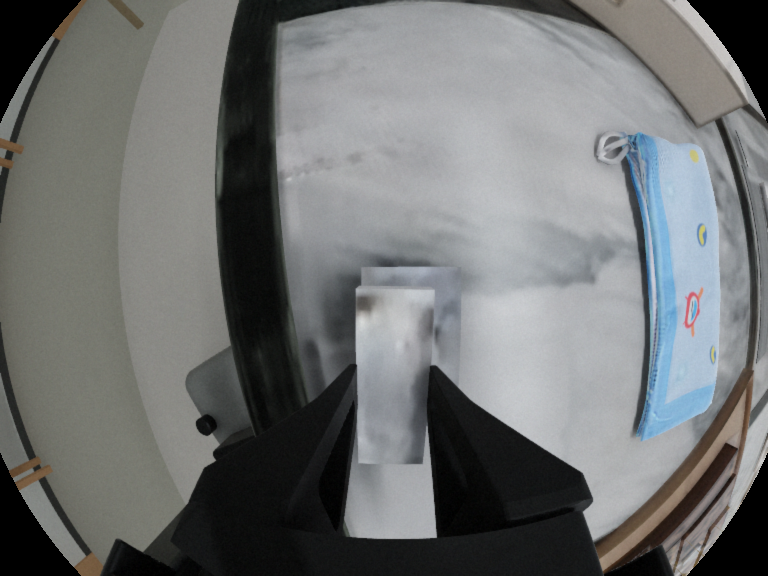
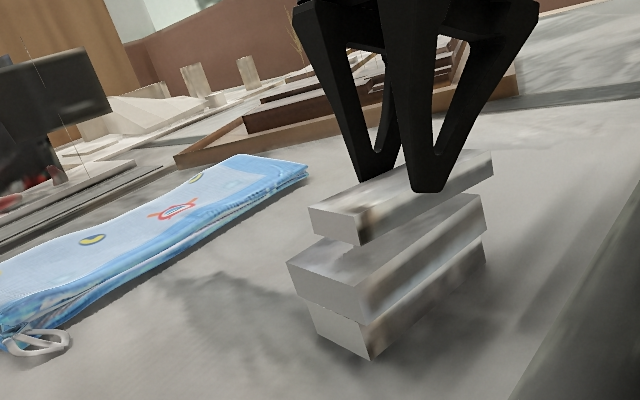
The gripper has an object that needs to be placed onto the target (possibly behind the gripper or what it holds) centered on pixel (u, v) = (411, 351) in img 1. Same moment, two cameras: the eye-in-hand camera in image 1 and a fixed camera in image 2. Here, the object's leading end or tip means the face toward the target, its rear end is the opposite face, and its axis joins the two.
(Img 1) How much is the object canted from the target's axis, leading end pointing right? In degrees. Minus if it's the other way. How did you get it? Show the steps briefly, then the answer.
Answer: Leading end at [392, 377]
10 mm back along its center line: [392, 387]
If it were straight, that would be at [393, 385]
The difference has a component of 0.5 px left
At about 2.51 px/mm, that's 0.5 / 2.51 = 0.2 mm
Its rear end leans asin(0.2 / 10) = 1° that way, so its leading end points right
=> 1
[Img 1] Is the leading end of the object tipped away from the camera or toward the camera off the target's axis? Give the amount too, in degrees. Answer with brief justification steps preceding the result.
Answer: Leading end at [392, 377]
10 mm back along its center line: [392, 387]
If it were straight, that would be at [393, 385]
The difference has a component of 2.0 px away from the camera
At about 2.31 px/mm, that's 2.0 / 2.31 = 0.9 mm
Its rear end leans asin(0.9 / 10) = 5° that way, so its leading end points toward the camera
=> 5° toward
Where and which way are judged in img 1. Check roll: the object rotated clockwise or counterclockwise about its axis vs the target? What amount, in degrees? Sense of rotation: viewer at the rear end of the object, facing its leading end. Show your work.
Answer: Across its leading end, its midline runs from [359, 376] to [426, 377]
Matched to the target, that would run from [359, 377] to [426, 377]
So it's rolled about 1° clockwise
=> 1° clockwise
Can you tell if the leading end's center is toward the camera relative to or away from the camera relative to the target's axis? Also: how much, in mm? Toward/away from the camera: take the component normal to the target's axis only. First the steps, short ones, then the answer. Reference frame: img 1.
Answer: Img 1: leading end at [392, 377], target at [411, 351]
Img 2: leading end at [407, 203], target at [383, 228]
Let g be the gap along the axis, d the offset away from img 1's camera, and s the offset to the right in img 1
s ≈ -10.0 mm
In img 1 it looks 8.2 mm out along the axis: 0.25 g + 0.96 d + 0.15 s = 8.2
In img 2 it looks 7.3 mm out along the axis: 0.91 g + 0.31 d + 0.28 s = 7.3
Solving: g = 8.4 mm, d = 7.9 mm
=> 7.9 mm away
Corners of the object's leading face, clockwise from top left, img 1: [359, 285], [430, 286], [420, 449], [360, 448]
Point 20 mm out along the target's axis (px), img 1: [415, 363]
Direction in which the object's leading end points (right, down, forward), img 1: [0.02, -0.10, 0.99]
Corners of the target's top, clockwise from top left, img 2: [284, 262], [403, 186], [481, 194], [353, 287]
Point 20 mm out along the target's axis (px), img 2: [371, 186]
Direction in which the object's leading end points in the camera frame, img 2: [0.23, 0.93, 0.29]
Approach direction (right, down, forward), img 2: [0.30, 0.90, 0.33]
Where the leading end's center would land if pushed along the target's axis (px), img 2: [412, 220]
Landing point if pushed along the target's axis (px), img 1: [392, 371]
